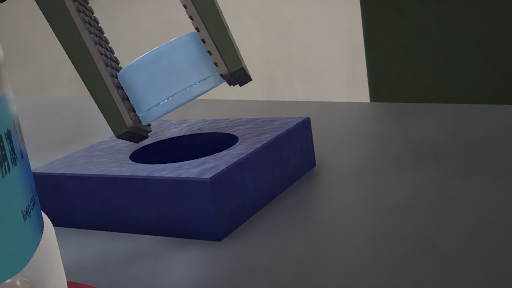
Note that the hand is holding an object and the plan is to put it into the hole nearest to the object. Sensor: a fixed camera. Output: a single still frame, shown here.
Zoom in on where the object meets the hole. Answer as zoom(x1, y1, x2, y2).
zoom(110, 0, 340, 230)
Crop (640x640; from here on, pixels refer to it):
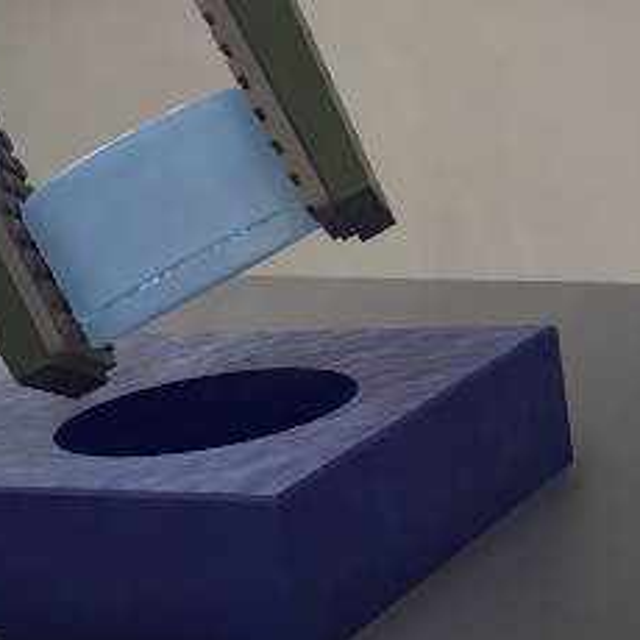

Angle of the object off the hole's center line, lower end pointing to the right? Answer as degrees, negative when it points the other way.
19

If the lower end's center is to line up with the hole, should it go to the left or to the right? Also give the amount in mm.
Left, 3.0 mm

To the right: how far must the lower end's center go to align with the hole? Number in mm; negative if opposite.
-3.0

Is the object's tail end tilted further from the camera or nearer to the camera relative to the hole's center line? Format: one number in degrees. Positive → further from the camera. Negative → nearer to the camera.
11

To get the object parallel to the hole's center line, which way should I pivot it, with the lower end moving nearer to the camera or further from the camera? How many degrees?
Further, 11°

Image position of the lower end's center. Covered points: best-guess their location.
(210, 286)

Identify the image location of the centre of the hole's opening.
(206, 409)

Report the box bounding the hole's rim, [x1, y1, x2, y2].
[53, 367, 358, 457]

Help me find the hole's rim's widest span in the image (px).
310 px

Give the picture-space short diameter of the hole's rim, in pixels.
73 px

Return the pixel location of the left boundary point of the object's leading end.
(93, 350)

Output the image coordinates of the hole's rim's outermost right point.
(357, 383)

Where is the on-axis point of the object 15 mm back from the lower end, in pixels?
(148, 175)

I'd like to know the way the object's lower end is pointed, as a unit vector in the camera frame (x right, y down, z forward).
[0.48, 0.87, 0.09]

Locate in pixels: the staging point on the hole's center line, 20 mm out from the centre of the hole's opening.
(177, 247)

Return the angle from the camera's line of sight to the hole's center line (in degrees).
76°

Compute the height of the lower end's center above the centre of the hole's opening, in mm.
14.6 mm

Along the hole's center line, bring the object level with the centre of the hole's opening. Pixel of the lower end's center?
(231, 404)
